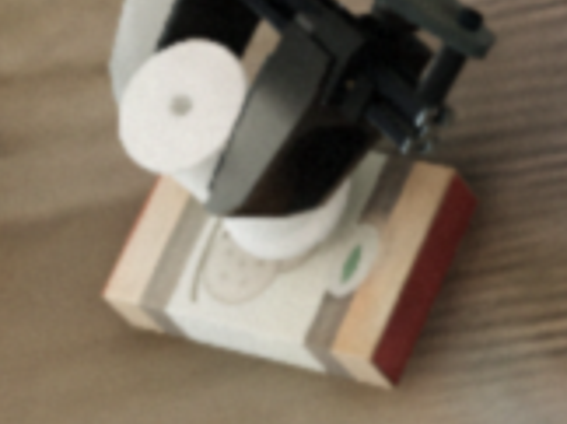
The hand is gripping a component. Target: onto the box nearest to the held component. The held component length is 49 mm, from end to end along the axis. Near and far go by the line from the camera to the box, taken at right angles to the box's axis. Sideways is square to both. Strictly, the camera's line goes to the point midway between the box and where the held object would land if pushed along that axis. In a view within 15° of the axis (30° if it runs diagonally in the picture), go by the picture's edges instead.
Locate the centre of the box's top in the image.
[273, 231]

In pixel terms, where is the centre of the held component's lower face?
[288, 196]

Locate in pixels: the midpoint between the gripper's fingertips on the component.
[205, 163]

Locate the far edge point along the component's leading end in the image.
[251, 157]

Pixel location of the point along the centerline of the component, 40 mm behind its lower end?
[201, 122]

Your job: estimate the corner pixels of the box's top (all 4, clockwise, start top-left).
[185, 112], [454, 165], [367, 360], [96, 295]

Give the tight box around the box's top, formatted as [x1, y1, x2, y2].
[96, 112, 454, 360]

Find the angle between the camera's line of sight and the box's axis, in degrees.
40 deg

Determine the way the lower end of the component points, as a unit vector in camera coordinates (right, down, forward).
[0.39, 0.40, 0.83]

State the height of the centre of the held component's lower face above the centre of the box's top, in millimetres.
4.6 mm

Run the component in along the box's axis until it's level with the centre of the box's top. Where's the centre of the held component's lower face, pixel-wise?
[297, 206]

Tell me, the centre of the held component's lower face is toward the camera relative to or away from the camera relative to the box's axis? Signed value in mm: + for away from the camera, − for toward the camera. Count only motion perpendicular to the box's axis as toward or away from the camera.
0.7

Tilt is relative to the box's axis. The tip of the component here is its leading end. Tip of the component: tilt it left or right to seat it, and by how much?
Left by 4°

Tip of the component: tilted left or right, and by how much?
Right by 4°

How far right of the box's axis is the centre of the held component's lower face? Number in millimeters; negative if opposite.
7.6

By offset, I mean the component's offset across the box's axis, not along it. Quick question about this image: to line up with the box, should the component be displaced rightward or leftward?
It should be displaced leftward.

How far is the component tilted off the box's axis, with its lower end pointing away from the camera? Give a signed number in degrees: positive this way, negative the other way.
3

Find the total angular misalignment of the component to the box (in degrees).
6 deg
